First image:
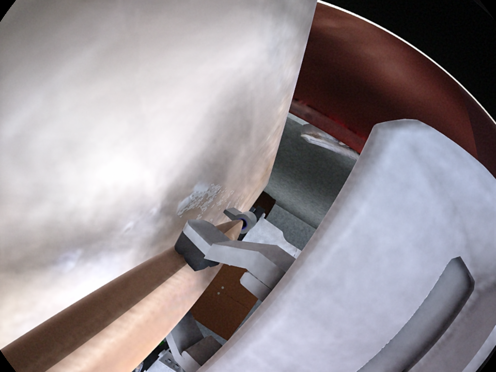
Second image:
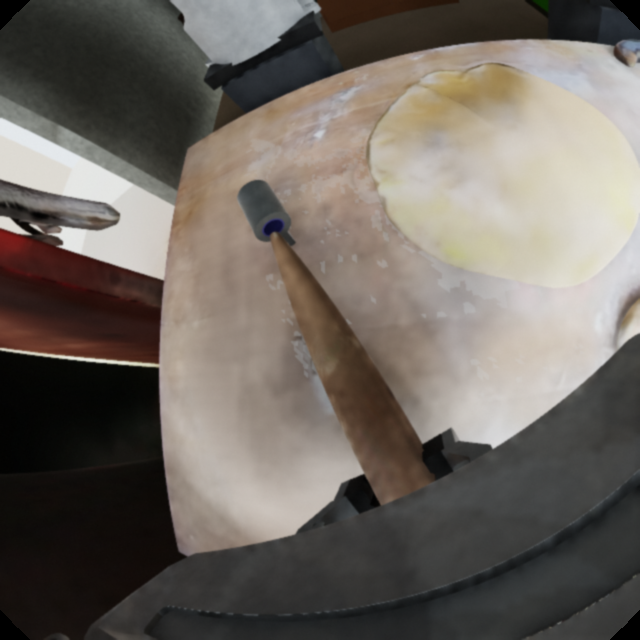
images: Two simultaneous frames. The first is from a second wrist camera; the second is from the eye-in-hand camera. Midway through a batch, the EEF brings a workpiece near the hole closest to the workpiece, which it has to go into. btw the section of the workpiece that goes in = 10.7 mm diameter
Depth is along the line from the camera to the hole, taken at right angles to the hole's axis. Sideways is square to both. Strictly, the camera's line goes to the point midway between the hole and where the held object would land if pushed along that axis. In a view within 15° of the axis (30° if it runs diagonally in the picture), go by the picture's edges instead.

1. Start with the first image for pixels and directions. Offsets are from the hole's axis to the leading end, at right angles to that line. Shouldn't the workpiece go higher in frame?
No
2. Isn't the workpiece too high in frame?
Yes
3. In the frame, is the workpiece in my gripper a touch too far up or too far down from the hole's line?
up
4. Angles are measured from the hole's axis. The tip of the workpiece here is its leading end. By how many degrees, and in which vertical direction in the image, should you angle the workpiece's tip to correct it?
3° down
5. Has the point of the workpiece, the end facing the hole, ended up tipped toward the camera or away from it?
Away from it
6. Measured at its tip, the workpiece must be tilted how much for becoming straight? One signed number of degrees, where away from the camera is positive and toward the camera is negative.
-2°
